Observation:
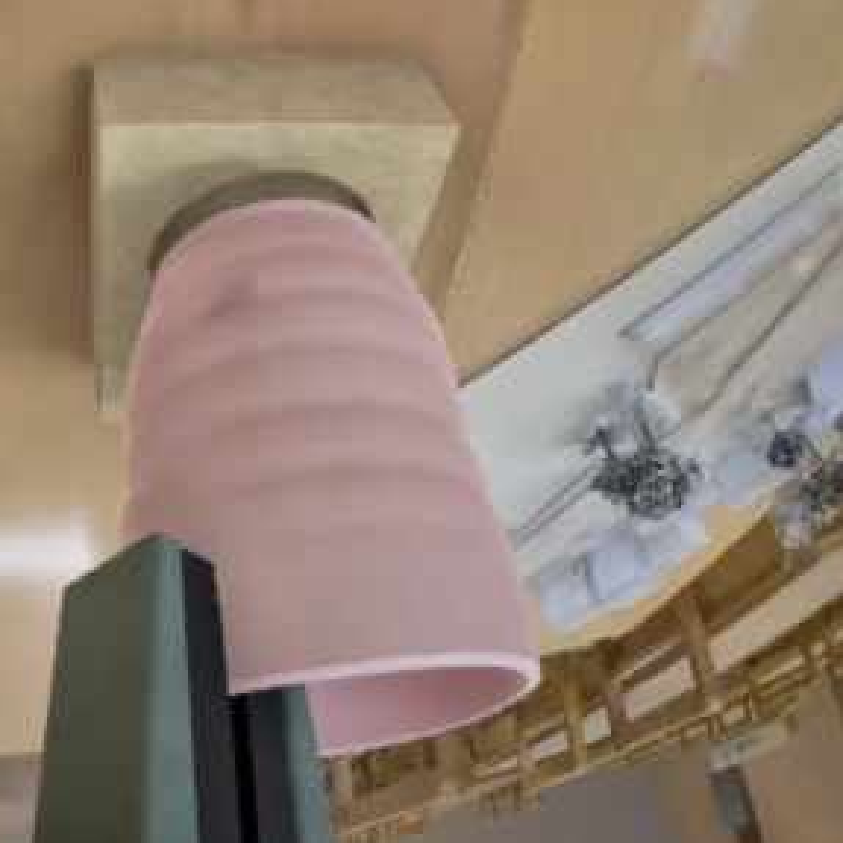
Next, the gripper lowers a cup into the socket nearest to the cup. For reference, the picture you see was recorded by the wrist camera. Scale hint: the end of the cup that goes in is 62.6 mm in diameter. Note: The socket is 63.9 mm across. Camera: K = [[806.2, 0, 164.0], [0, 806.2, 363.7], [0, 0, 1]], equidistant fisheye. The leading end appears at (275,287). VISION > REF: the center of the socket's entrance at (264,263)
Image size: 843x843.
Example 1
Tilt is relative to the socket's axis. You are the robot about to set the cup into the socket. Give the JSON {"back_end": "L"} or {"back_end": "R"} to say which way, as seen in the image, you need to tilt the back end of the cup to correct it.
{"back_end": "R"}
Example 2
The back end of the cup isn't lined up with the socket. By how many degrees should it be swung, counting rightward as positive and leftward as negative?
+4°
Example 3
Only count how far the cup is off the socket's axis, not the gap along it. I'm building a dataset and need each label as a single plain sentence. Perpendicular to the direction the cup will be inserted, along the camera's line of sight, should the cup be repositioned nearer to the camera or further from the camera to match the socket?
It should be repositioned further from the camera.
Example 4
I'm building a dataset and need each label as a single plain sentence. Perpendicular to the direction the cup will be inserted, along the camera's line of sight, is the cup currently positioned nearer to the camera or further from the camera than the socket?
It is positioned nearer to the camera.
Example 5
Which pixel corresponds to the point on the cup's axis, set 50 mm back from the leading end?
(308,471)
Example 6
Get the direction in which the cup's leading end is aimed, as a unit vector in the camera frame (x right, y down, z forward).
[-0.05, -0.80, 0.60]
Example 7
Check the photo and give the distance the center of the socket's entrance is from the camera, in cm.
21.8 cm
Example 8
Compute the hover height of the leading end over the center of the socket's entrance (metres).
0.0211 m
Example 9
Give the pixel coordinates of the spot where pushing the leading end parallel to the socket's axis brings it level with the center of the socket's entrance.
(257,228)
